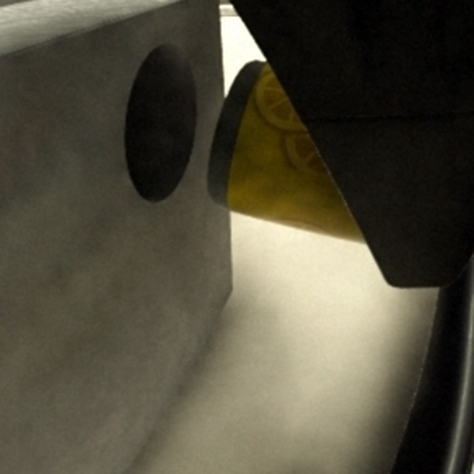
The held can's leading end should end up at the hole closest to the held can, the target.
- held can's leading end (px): (234, 132)
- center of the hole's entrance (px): (166, 123)
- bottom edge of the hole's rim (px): (157, 202)
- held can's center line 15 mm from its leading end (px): (313, 151)
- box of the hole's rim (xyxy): [124, 43, 196, 202]
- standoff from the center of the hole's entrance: 11.1 mm
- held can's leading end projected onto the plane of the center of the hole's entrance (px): (179, 127)
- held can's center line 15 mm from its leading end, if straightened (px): (315, 137)
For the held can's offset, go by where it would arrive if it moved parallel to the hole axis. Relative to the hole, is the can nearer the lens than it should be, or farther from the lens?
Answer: Farther
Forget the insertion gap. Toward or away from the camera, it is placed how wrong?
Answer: Too far away from the camera
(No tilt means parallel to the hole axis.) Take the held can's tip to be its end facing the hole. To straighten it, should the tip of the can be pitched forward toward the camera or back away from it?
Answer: The tip should be pitched back away from the camera.
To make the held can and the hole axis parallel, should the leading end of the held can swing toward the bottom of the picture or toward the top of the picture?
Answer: down
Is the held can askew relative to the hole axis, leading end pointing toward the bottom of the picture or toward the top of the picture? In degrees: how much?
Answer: up, 9 degrees
